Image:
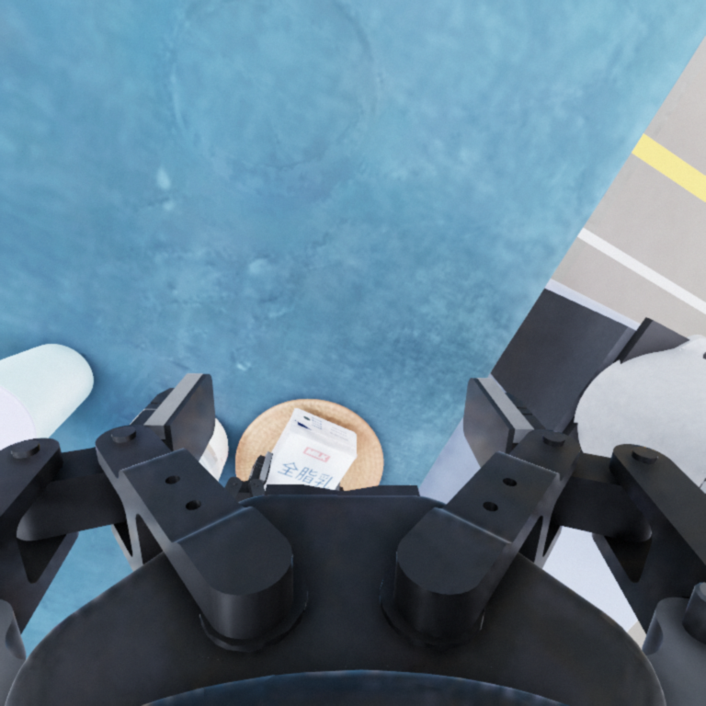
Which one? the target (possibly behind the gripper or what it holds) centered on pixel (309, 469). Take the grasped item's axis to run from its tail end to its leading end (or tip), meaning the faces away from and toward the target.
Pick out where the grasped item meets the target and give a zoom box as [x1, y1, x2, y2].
[160, 210, 490, 540]
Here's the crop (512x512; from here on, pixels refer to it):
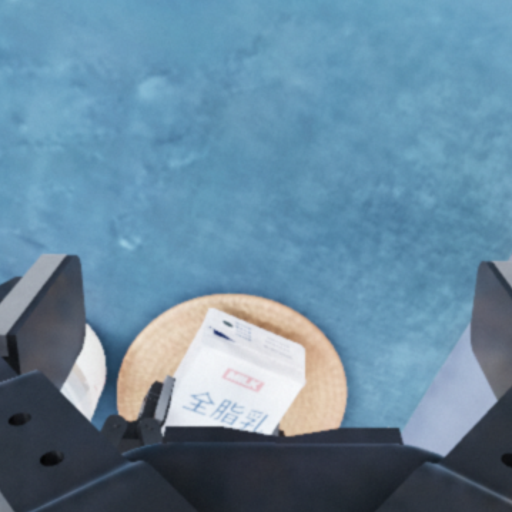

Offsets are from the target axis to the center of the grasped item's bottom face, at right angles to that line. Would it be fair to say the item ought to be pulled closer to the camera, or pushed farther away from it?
pushed

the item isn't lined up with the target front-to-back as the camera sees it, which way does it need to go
back, away from the camera

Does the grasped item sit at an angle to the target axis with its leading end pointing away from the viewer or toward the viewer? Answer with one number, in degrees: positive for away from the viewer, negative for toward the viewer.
-7

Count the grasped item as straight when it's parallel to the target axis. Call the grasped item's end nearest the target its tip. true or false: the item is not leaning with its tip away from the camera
true

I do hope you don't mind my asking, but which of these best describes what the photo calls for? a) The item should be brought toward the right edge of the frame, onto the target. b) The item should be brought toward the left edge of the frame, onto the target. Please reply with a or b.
a

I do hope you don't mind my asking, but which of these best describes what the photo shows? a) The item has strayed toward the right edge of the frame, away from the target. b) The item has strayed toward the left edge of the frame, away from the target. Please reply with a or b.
b

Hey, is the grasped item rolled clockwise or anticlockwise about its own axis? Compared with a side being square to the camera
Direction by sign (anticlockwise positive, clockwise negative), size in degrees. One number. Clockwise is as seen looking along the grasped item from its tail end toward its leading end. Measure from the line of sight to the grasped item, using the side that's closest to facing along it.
-17
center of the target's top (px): (231, 402)
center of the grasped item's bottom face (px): (222, 386)
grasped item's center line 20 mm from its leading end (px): (218, 407)
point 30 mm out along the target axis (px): (228, 430)
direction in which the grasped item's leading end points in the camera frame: [0.01, -0.44, 0.90]
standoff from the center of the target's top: 9 mm
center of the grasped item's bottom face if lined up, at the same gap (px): (230, 410)
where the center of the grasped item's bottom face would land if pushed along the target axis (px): (223, 378)
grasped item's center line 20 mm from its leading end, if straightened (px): (219, 404)
